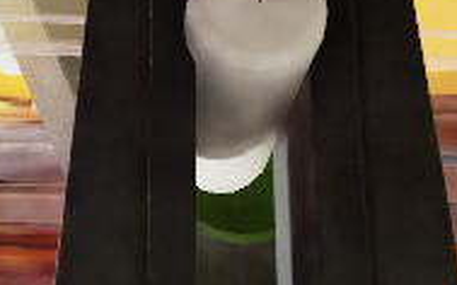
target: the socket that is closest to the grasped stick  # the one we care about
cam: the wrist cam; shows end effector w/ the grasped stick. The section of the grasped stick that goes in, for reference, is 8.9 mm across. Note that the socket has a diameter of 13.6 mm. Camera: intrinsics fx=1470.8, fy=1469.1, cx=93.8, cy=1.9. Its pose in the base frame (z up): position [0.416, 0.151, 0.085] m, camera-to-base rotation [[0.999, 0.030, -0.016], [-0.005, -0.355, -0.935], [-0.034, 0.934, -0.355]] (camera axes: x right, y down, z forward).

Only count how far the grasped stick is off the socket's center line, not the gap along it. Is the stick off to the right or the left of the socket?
It's off to the left.
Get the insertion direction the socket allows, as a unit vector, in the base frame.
[0.00, -1.00, 0.00]
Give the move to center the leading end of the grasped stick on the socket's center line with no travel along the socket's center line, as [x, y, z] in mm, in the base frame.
[2.1, 0.0, 0.4]
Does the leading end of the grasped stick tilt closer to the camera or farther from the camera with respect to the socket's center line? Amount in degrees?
0°
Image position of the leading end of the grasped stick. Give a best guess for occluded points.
(219,148)
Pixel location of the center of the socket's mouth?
(242,156)
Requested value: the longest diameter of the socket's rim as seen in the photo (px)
157 px
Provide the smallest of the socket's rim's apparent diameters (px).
149 px
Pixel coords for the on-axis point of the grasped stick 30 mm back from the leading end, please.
(251,35)
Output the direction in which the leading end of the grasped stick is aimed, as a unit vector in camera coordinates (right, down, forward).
[0.01, 0.35, 0.94]
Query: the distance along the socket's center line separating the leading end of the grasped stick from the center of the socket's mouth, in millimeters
1 mm
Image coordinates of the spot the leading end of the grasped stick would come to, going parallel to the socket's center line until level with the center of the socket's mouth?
(218,151)
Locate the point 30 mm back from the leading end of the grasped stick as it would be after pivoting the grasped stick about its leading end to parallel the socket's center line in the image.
(252,33)
